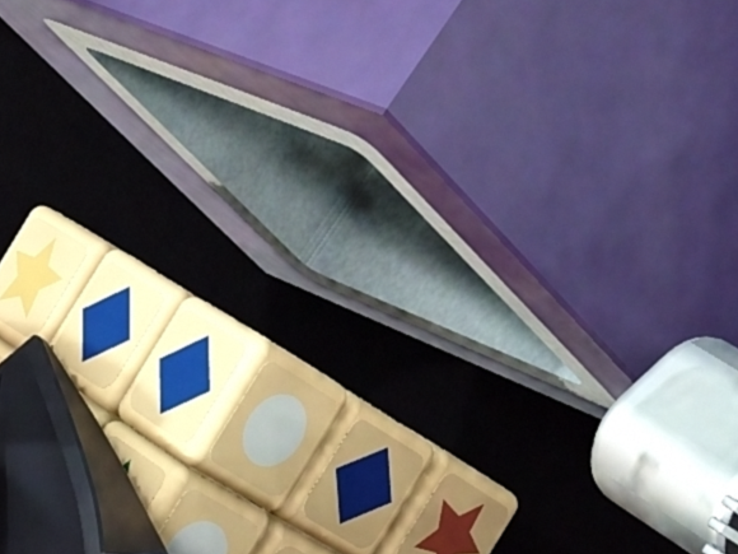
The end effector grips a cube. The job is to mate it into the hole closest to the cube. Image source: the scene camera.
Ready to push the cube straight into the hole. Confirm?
No. Swing the cube's tail end 3° left and 9° towards the camera, pivoting on its leading end. Shift the cube 4 mm left and 13 mm towards the camera. Then push it straight in.
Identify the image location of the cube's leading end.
(280, 346)
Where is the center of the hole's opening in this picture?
(332, 215)
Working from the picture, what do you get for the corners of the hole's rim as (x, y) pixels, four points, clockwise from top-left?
(78, 43), (360, 150), (588, 389), (308, 269)
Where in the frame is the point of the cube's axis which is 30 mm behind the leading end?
(168, 530)
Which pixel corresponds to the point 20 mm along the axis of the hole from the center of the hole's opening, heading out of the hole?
(250, 334)
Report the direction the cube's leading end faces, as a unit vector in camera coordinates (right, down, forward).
[0.52, -0.85, 0.01]
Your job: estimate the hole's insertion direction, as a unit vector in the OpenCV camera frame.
[0.56, -0.81, 0.17]
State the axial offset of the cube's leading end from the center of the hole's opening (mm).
17 mm
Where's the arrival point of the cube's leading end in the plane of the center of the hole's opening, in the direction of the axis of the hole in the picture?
(347, 248)
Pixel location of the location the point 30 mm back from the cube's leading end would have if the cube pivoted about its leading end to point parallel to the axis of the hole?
(158, 523)
